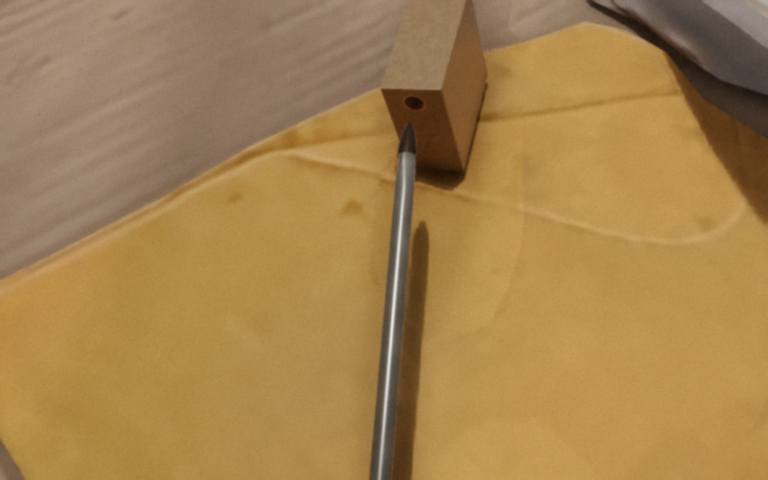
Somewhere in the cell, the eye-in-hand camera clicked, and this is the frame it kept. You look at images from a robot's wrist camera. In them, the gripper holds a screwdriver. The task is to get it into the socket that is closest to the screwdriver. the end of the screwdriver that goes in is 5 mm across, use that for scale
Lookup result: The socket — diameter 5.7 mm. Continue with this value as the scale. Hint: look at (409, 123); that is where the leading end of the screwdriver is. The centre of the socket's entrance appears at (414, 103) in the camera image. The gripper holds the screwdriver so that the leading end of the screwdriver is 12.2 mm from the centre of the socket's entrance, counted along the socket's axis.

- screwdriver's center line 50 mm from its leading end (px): (395, 302)
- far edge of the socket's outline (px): (412, 109)
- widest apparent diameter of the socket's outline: 21 px
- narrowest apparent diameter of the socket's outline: 13 px
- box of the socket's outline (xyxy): [404, 96, 424, 109]
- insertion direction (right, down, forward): [0.25, -0.85, 0.47]
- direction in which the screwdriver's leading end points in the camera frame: [0.08, -0.91, 0.40]
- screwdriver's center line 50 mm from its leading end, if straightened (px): (360, 289)
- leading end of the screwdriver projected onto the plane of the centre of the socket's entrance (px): (420, 88)

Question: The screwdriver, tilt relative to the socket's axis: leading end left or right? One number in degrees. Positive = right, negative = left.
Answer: -10

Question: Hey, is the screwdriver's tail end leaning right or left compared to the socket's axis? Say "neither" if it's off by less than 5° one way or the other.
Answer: right

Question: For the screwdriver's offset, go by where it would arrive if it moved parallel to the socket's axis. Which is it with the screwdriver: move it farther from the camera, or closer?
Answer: Move it farther from the camera, 7.0 mm.

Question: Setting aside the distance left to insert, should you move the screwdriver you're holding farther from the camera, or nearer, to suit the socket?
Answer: Farther

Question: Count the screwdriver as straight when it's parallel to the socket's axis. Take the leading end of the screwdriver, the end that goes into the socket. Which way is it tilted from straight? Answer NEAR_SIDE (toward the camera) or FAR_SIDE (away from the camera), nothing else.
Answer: NEAR_SIDE

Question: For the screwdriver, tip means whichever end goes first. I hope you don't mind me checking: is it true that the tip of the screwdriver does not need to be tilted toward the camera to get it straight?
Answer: Yes
